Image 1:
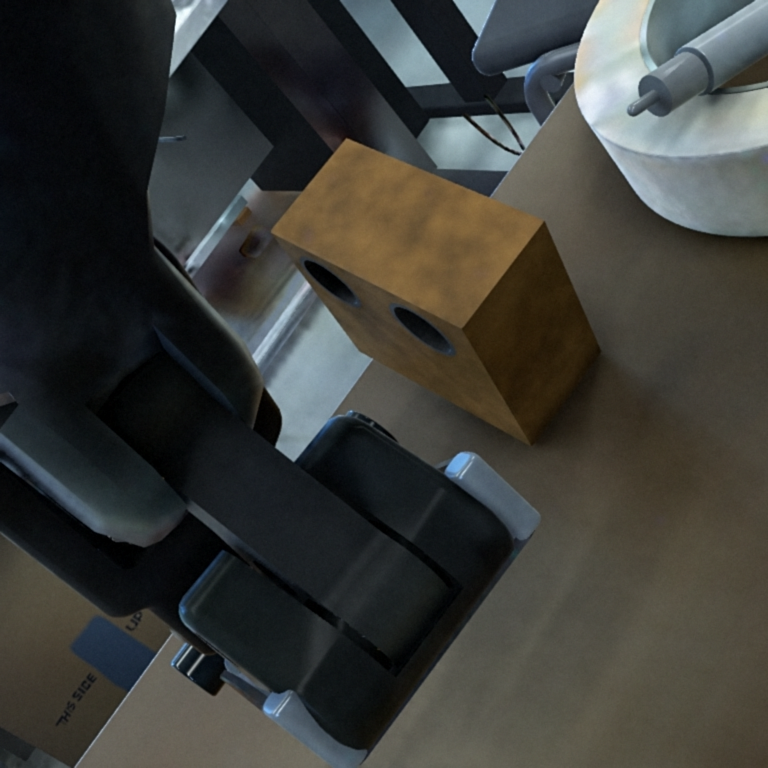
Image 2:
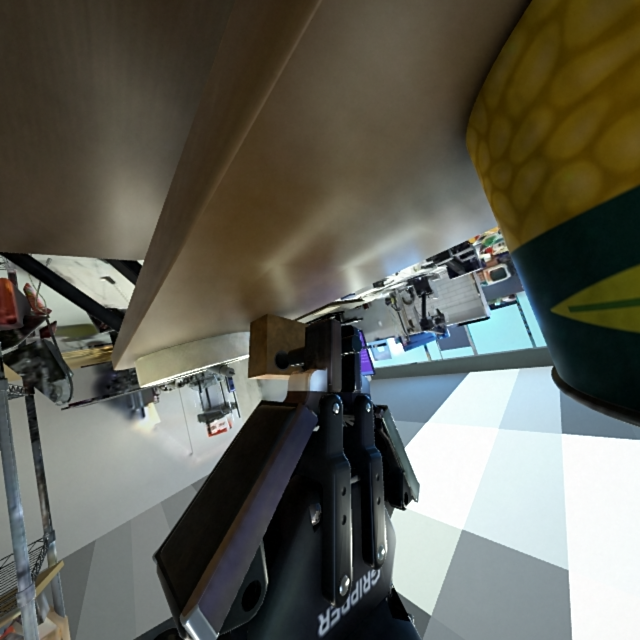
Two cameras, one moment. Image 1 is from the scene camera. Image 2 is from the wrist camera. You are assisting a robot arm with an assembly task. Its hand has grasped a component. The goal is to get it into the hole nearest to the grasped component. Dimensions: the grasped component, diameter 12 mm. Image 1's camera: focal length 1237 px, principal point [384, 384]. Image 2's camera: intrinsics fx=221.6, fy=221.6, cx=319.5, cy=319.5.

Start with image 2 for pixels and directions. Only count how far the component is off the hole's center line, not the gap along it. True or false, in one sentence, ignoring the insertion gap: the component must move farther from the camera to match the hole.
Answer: True, it must move farther from the camera.

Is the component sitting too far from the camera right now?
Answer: No

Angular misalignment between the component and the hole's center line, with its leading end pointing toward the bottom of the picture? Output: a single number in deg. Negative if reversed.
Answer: -1

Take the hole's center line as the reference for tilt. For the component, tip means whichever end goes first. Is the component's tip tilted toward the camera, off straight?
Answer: No.

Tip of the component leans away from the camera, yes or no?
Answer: Yes
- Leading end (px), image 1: [375, 430]
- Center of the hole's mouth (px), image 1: [422, 329]
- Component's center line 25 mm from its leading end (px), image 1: [293, 541]
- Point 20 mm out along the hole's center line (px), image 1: [359, 411]
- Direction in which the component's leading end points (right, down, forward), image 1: [0.57, -0.78, 0.27]
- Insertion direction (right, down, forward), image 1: [0.60, -0.78, 0.20]
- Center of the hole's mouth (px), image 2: [282, 360]
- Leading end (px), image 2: [293, 357]
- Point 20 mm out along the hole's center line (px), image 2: [299, 355]
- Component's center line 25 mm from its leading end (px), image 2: [318, 352]
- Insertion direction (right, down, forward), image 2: [-0.72, 0.28, 0.63]
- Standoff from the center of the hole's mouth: 22.0 mm
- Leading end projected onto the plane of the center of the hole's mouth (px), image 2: [274, 363]
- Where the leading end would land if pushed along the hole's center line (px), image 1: [446, 337]
